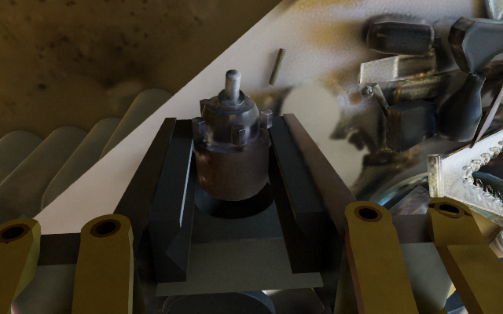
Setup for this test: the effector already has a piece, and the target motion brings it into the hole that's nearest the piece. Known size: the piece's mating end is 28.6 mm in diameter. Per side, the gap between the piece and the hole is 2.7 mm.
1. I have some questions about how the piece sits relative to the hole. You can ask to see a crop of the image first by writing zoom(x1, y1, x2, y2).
zoom(110, 20, 350, 260)
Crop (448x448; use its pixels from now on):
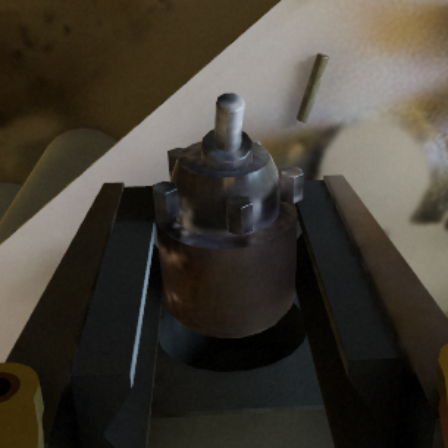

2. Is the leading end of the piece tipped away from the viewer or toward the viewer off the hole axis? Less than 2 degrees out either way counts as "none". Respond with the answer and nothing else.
away

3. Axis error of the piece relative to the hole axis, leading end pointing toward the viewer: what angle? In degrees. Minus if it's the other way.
-6

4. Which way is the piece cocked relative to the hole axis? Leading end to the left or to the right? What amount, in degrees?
0 degrees

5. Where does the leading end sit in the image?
[230, 300]

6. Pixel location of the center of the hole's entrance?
[232, 326]

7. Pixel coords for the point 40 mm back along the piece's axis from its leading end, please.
[223, 133]

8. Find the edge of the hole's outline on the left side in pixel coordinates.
[156, 330]

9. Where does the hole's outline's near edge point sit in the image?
[235, 372]

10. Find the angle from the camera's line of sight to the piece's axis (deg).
53 degrees

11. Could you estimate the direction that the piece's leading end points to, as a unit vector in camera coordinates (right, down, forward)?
[0.01, 0.83, 0.55]

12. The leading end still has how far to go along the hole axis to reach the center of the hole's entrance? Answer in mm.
6.8 mm

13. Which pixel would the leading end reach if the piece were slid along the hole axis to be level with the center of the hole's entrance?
[231, 326]

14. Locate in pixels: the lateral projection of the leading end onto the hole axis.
[231, 300]
